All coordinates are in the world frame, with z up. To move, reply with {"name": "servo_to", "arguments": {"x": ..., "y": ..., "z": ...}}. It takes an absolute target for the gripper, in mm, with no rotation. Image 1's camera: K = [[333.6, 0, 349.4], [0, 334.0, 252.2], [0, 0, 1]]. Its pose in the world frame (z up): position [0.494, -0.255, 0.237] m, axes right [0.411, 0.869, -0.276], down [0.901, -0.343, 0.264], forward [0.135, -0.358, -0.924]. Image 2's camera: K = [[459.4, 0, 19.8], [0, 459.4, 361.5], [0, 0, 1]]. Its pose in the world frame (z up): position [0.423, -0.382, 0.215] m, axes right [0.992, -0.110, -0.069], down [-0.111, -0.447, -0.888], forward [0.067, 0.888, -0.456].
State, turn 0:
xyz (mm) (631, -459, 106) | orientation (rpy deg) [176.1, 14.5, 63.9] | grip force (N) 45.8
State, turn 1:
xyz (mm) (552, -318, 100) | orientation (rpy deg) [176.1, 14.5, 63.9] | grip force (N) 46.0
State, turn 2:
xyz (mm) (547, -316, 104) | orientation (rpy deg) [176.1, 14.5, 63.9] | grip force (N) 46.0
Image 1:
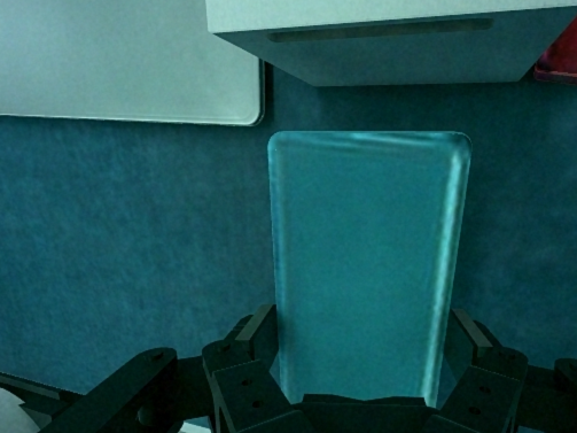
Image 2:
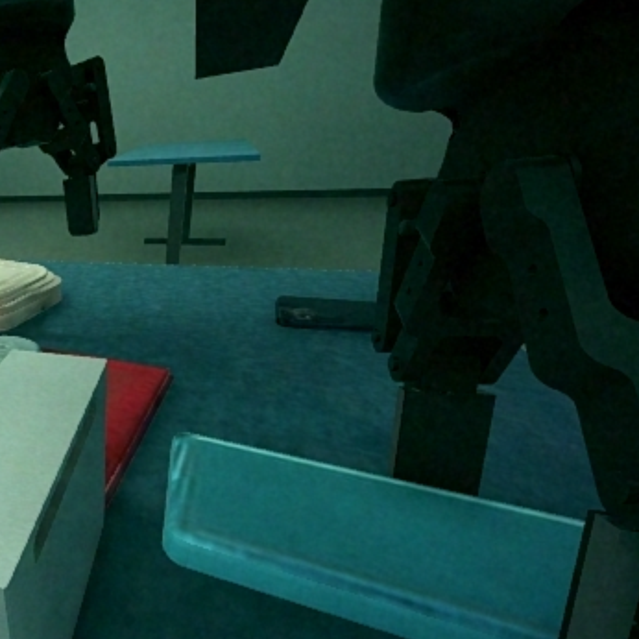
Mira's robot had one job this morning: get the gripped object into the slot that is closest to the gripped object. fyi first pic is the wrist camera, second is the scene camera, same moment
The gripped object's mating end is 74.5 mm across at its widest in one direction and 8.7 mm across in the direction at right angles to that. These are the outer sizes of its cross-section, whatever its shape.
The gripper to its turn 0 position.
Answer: {"name": "servo_to", "arguments": {"x": 631, "y": -459, "z": 106}}
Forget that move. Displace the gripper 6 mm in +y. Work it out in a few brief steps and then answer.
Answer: Now at (547, -316, 104)
Move by (0, 6, 0)
x: 547 + 0 = 547
y: -316 + 6 = -310
z: 104 + 0 = 104
Final answer: {"name": "servo_to", "arguments": {"x": 547, "y": -310, "z": 104}}
